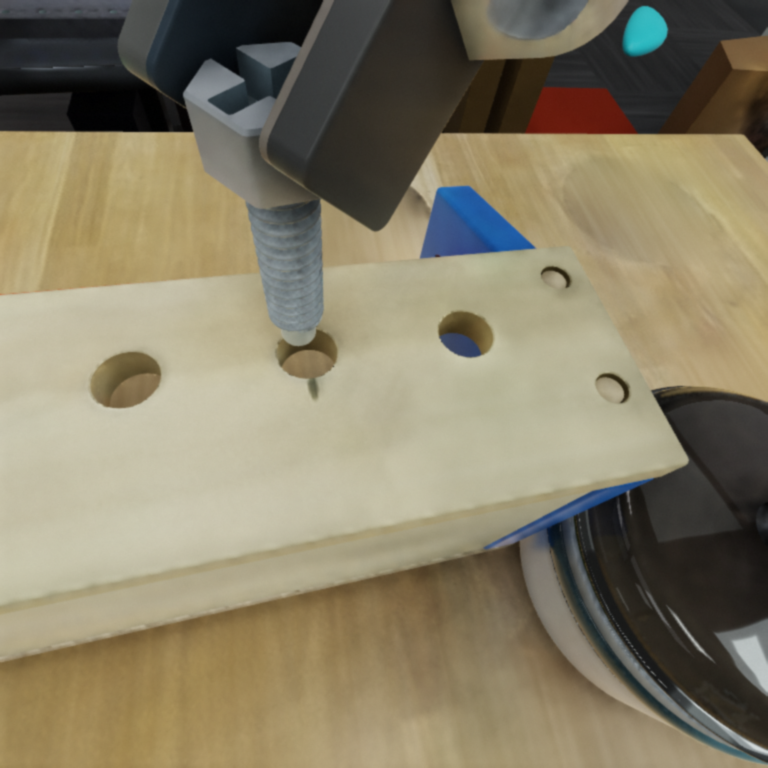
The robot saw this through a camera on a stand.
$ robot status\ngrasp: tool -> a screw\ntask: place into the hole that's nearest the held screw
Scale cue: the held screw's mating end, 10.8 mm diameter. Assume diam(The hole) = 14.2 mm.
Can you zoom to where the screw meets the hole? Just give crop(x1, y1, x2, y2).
crop(160, 190, 460, 490)
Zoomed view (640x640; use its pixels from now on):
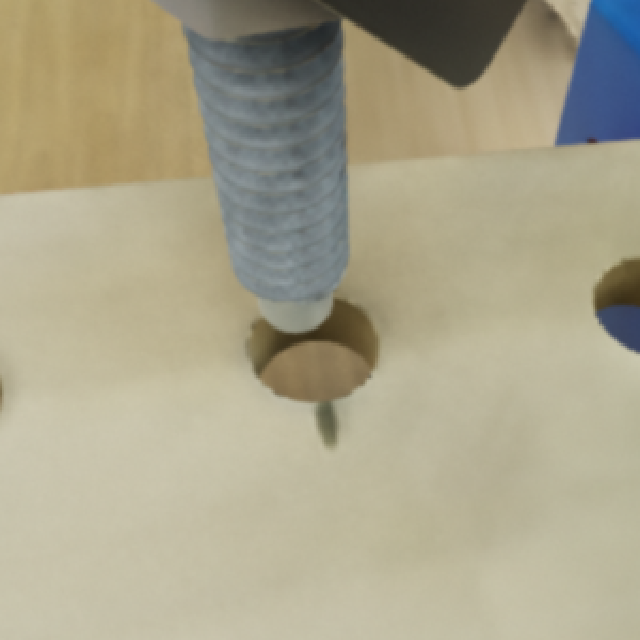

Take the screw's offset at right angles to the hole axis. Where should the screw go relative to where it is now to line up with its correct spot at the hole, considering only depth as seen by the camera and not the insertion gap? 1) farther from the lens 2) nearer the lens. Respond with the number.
1
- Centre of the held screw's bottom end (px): (296, 305)
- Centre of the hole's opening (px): (314, 345)
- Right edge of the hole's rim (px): (378, 340)
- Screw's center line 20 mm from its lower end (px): (280, 168)
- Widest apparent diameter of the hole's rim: 129 px
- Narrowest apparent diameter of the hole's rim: 107 px
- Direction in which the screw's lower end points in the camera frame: [-0.10, 0.47, 0.88]
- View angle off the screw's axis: 35°
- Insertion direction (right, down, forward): [-0.11, 0.48, 0.87]
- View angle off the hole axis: 33°
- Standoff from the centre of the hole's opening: 10.2 mm
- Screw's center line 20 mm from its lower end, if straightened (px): (282, 166)
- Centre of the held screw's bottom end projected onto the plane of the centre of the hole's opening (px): (301, 358)
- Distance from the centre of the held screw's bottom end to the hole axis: 2.2 mm
